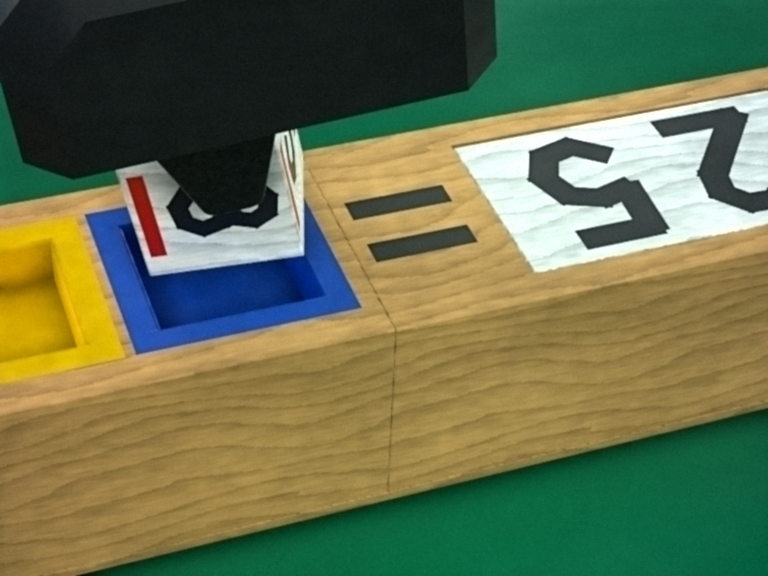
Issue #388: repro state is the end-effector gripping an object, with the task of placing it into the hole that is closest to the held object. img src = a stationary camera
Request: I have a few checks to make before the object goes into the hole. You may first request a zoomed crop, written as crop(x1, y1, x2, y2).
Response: crop(80, 0, 470, 390)
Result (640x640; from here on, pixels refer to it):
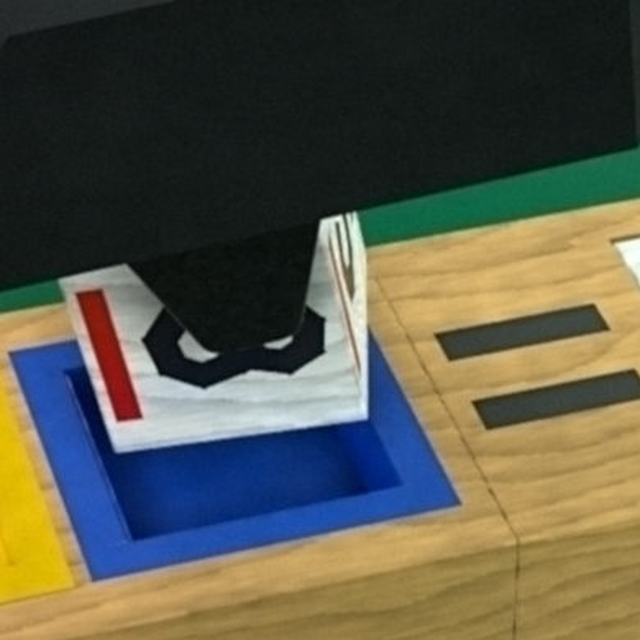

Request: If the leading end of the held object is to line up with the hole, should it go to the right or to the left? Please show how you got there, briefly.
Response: Leading end at (244, 353), hole at (228, 426)
Gap along the axis ≈ 5.7 mm
Pushed straight in, it lands at (245, 390)
Its miss has a component of 17.7 px to the right
Scale that way ≈ 8.33 px/mm
Offset = 17.7 / 8.33 = 2.1 mm
So: left

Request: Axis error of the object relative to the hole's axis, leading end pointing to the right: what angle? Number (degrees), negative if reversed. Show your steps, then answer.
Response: Leading end at (244, 353)
10 mm back along its center line: (226, 290)
If it were straight, that would be at (242, 286)
The difference has a component of 15.6 px to the left
At about 8.52 px/mm, that's 15.6 / 8.52 = 1.8 mm
Its tail end leans asin(1.8 / 10) = 10° that way, so its leading end points to the right
So: 10

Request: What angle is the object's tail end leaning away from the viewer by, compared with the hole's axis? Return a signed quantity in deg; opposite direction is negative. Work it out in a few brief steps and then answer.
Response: Leading end at (244, 353)
10 mm back along its center line: (226, 290)
If it were straight, that would be at (242, 286)
The difference has a component of 2.5 px toward the viewer
At about 5.08 px/mm, that's 2.5 / 5.08 = 0.5 mm
Its tail end leans asin(0.5 / 10) = 3° that way, so its leading end points away from the viewer
So: -3

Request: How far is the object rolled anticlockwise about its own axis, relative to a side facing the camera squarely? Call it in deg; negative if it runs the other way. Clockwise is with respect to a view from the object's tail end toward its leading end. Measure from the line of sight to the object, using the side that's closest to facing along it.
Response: -11

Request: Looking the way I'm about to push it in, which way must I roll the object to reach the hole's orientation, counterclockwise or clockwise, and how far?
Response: Counterclockwise, 18°.

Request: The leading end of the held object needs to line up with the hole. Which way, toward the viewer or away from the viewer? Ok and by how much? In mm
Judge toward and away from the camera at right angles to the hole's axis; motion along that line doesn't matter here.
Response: toward, 6.8 mm
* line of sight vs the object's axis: 50°
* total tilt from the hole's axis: 11°
